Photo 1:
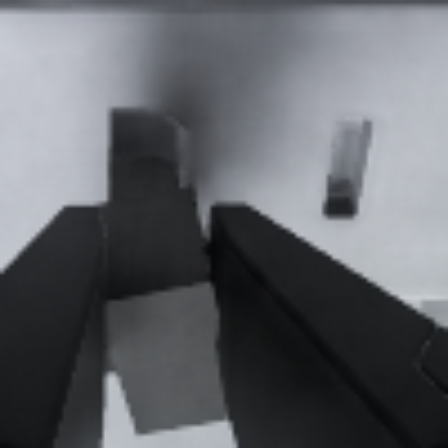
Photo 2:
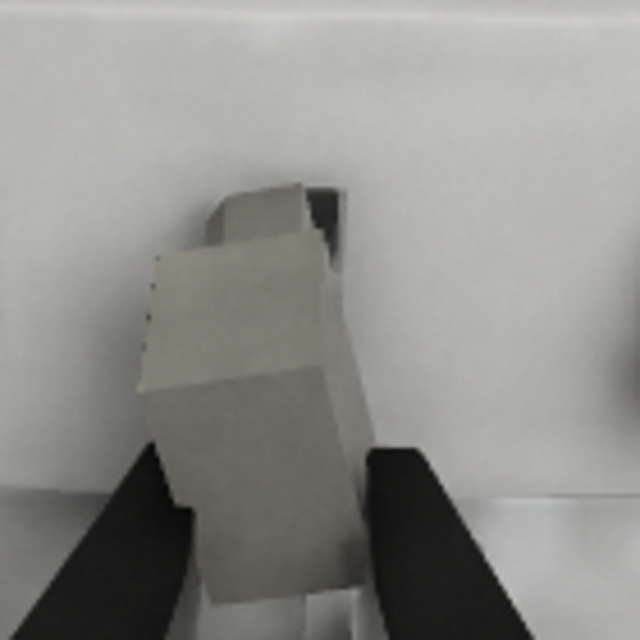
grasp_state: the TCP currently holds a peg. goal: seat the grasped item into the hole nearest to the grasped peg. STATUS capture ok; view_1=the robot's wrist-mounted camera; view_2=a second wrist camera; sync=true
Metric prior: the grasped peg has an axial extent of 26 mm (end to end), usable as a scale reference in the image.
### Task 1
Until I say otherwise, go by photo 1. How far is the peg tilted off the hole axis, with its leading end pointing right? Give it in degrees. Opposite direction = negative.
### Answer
-1
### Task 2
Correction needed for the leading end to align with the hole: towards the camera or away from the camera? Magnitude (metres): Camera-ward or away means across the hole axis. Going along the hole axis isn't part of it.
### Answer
Towards, 0.004 m
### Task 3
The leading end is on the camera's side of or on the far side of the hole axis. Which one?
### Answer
Far side
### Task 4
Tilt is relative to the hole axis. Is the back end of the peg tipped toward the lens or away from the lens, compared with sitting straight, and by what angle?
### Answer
Toward the lens, 2°
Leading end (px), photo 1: (152, 206)
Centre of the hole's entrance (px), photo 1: (147, 166)
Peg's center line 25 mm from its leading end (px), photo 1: (171, 356)
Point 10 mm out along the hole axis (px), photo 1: (152, 217)
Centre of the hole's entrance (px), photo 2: (279, 285)
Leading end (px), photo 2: (274, 274)
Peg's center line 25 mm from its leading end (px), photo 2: (263, 485)
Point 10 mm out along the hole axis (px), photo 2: (278, 356)
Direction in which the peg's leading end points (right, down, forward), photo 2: [0.05, -0.39, 0.92]
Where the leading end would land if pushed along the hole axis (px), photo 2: (275, 248)
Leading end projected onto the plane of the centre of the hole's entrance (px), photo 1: (150, 187)
